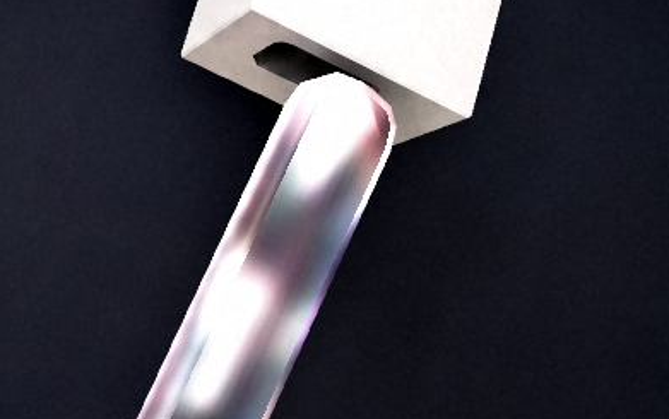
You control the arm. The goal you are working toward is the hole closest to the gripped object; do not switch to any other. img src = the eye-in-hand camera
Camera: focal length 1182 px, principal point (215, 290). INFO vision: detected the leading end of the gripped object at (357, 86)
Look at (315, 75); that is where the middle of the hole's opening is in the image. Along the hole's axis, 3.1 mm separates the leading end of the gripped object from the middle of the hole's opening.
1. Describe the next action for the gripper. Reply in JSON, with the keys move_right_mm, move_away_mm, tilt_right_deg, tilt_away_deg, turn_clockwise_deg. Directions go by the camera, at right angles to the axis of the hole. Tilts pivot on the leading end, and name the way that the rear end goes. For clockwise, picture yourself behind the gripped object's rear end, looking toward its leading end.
{"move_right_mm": -7.3, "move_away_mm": 7.2, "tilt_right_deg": 9, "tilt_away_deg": -4, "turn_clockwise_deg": -1}

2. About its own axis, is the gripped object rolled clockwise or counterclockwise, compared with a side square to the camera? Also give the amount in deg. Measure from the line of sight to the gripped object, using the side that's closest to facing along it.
22.9° clockwise
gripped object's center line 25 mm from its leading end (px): (295, 220)
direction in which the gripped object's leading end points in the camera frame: [0.42, -0.90, 0.14]
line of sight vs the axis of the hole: 66.1°
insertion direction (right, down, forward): [0.28, -0.93, 0.22]
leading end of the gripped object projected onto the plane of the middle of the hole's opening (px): (361, 69)
